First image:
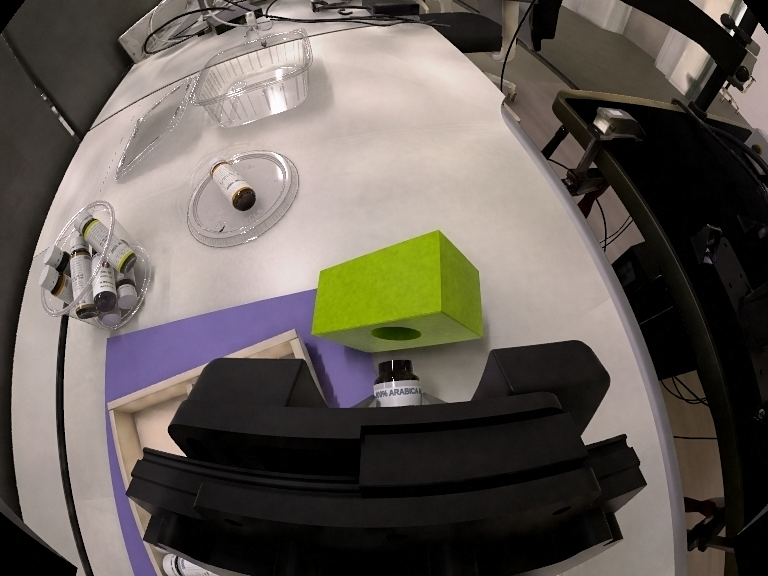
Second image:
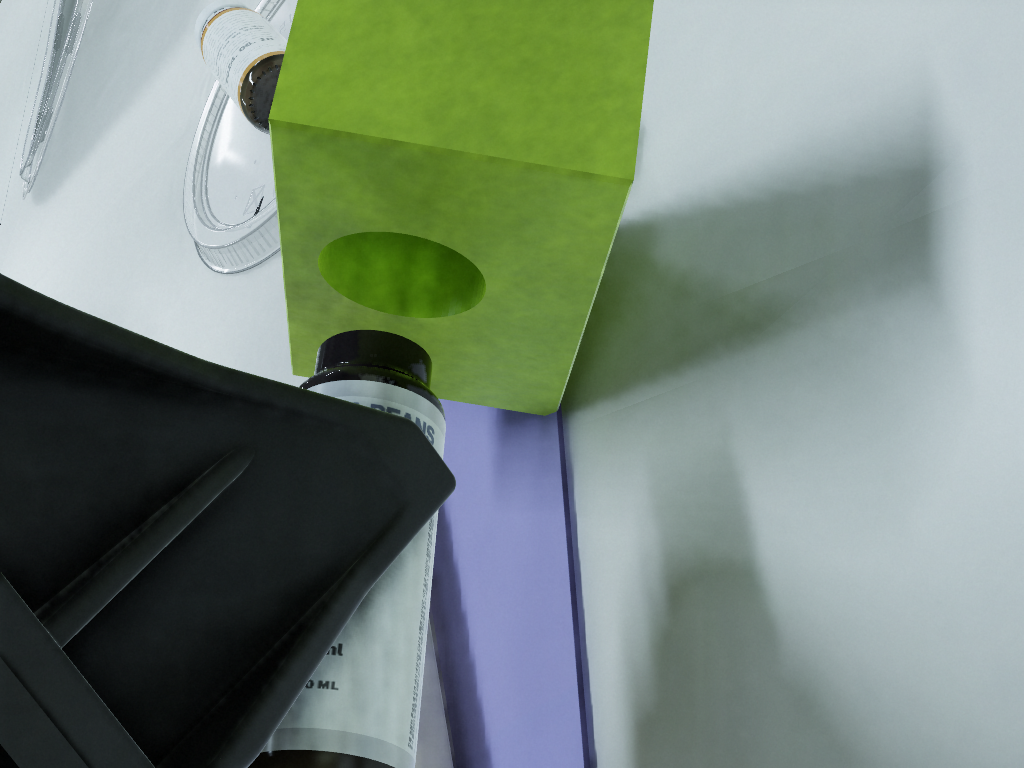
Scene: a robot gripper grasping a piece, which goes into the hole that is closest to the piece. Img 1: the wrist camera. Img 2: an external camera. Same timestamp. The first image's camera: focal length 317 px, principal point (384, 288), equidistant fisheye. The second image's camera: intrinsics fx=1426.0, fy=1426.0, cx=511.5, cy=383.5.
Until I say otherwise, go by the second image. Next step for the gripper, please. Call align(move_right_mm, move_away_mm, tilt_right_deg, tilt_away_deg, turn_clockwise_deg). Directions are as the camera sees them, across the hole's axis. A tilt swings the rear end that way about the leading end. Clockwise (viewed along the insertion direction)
align(1.8, 1.4, -3, 7, 0)
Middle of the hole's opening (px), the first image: (396, 334)
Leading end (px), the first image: (395, 363)
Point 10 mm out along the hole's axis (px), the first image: (395, 352)
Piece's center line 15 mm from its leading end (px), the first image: (397, 392)
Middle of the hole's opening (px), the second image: (402, 277)
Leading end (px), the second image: (374, 362)
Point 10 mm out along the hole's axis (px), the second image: (391, 330)
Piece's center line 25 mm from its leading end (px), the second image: (357, 503)
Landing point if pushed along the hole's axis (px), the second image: (392, 271)
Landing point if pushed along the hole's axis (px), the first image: (396, 333)
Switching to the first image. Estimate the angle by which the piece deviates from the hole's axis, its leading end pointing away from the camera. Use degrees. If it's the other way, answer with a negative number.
1
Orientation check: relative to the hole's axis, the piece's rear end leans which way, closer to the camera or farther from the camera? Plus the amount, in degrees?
1 deg closer
